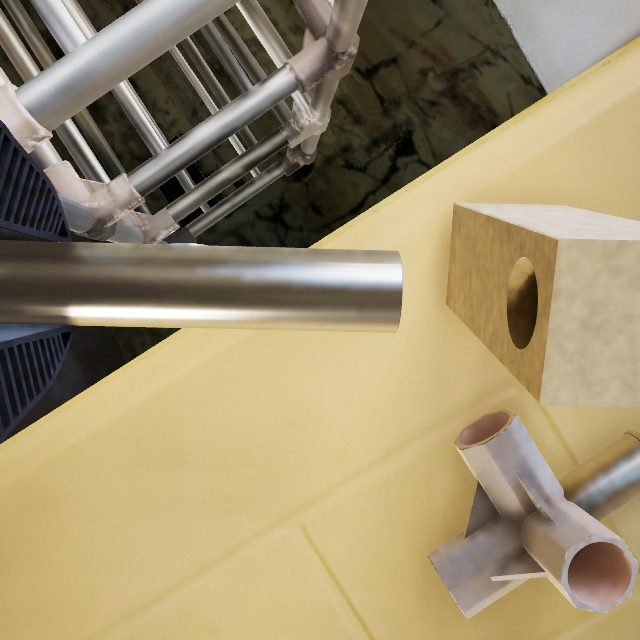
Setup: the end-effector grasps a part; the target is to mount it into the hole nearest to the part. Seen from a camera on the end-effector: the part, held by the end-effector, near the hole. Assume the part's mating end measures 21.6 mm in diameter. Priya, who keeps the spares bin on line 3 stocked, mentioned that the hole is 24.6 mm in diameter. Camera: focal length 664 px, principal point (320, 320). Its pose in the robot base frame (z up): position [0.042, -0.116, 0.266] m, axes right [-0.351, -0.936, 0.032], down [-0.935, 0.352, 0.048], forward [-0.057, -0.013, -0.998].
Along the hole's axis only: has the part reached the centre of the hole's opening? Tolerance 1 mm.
No
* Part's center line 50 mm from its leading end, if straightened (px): (205, 287)

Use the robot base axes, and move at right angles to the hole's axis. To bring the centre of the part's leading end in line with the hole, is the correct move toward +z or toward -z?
-z
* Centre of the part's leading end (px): (397, 291)
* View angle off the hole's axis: 71°

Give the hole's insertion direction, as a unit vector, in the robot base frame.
[-0.37, -0.93, 0.00]
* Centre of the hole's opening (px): (521, 303)
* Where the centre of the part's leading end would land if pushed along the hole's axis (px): (524, 294)

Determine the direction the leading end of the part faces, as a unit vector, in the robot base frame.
[-0.37, -0.93, 0.02]
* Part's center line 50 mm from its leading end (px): (205, 287)
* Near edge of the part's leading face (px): (403, 291)
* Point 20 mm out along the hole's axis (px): (446, 301)

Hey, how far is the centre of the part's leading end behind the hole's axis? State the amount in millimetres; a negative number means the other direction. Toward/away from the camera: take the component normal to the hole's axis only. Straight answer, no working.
-2.0
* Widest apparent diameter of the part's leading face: 83 px
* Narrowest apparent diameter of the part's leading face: 11 px

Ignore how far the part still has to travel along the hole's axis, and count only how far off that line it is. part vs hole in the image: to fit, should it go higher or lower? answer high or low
low

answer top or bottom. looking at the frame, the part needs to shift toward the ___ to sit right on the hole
bottom

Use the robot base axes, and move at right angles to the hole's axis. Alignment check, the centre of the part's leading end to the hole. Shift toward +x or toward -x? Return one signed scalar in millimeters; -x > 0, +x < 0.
2.1
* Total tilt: 1°
